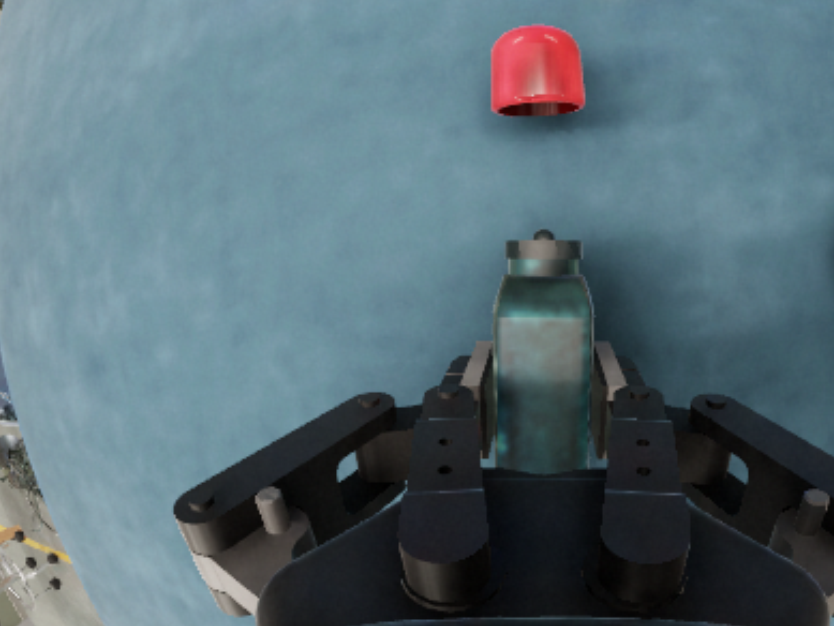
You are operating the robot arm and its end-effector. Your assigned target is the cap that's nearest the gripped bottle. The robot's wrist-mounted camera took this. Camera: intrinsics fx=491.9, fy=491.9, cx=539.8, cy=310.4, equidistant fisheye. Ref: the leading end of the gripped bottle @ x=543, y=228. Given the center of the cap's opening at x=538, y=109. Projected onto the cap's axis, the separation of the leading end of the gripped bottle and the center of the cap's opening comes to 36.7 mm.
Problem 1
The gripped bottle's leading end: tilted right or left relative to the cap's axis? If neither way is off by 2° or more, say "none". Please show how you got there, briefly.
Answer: Leading end at x=543, y=228
50 mm back along its center line: x=542, y=391
If it were straight, that would be at x=551, y=385
The difference has a component of 8.6 px left
At about 3.15 px/mm, that's 8.6 / 3.15 = 2.7 mm
Its tail end leans asin(2.7 / 50) = 3° that way, so its leading end points right
Final answer: right
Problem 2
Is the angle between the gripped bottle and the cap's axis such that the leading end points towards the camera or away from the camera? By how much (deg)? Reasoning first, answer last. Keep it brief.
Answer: Leading end at x=543, y=228
50 mm back along its center line: x=542, y=391
If it were straight, that would be at x=551, y=385
The difference has a component of 6.9 px towards the camera
At about 1.19 px/mm, that's 6.9 / 1.19 = 5.8 mm
Its tail end leans asin(5.8 / 50) = 7° that way, so its leading end points away from the camera
Final answer: away, 7°
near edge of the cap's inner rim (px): x=538, y=101
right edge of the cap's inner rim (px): x=579, y=107
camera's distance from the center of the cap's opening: 15.3 cm
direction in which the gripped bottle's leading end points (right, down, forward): [0.01, -0.99, -0.11]
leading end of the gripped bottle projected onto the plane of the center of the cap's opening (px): x=537, y=107
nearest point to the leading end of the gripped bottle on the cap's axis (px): x=544, y=227
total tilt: 7°
